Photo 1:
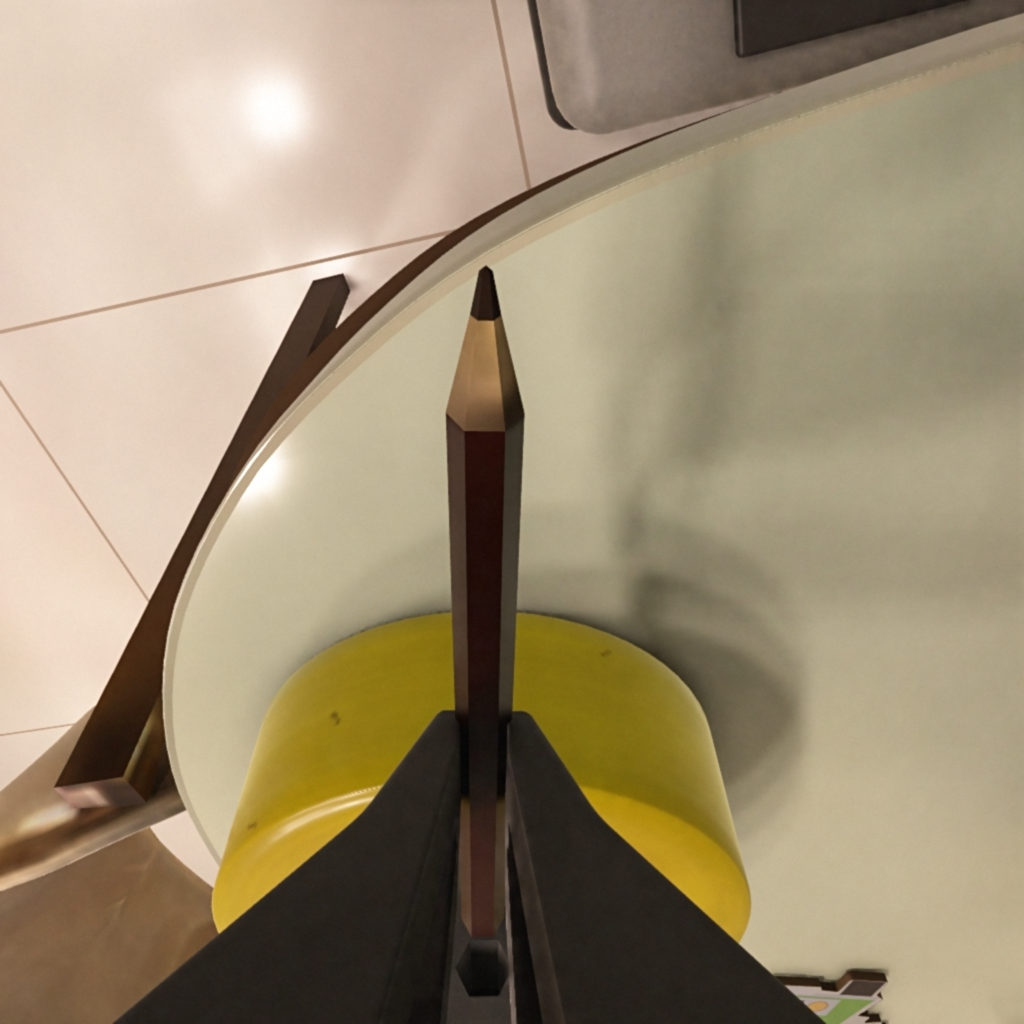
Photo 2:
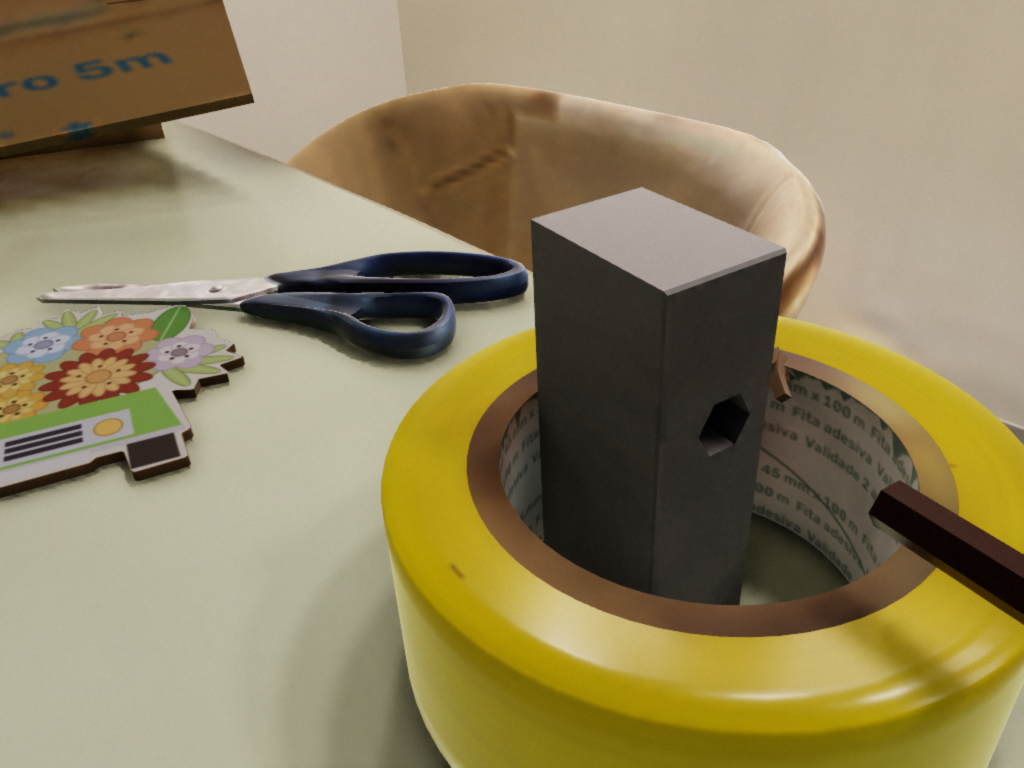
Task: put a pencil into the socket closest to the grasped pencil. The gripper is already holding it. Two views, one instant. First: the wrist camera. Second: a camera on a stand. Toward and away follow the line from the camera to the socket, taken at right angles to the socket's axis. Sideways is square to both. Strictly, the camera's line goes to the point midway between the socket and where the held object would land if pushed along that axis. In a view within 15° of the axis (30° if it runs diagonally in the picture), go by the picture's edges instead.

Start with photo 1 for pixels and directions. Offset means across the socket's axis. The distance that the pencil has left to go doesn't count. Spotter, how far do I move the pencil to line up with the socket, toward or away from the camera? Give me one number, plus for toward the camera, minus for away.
-5.0 mm
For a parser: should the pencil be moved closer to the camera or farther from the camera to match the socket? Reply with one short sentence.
It should be moved farther from the camera.
